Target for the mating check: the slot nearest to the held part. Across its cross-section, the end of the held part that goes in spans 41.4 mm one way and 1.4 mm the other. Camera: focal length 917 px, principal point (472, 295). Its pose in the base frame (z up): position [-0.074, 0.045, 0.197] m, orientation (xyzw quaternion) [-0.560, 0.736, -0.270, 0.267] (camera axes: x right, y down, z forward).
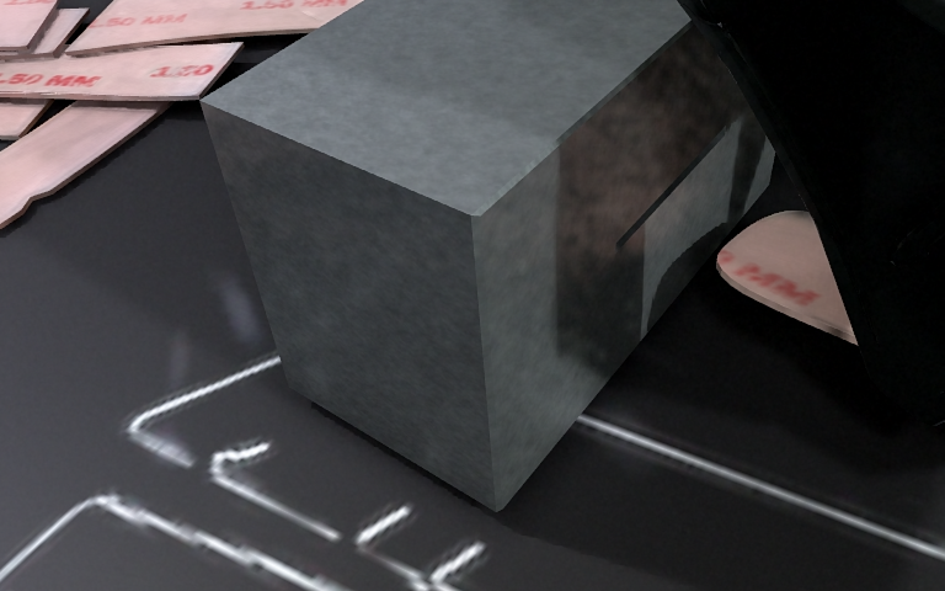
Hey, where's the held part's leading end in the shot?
(739, 236)

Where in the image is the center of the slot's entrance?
(674, 185)

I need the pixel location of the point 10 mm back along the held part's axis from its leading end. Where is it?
(785, 252)

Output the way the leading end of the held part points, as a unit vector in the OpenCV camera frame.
[-0.77, -0.36, 0.53]

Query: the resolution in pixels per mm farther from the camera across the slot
1.8

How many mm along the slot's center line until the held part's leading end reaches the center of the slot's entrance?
8.9 mm

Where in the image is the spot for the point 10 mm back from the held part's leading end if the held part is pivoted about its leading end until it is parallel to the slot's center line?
(786, 253)

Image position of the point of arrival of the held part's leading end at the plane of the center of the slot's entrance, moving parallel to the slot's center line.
(699, 221)

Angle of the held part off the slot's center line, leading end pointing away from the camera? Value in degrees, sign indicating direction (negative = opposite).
4

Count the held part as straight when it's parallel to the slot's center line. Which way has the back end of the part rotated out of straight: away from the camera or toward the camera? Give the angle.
Toward the camera, 4°

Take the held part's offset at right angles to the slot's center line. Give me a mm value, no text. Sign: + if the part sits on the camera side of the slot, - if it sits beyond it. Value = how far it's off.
-22.6

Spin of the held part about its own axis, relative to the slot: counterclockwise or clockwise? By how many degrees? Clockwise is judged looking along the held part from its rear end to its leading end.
12° clockwise

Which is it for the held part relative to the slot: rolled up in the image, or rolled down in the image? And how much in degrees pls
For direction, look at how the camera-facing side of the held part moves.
12° up

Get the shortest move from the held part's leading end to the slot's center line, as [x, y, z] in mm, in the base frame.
[-8.5, 10.3, 18.8]

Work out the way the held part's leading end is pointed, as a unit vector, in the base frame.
[0.79, 0.61, -0.06]

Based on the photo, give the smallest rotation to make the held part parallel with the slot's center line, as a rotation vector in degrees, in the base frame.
[2, -2, 2]
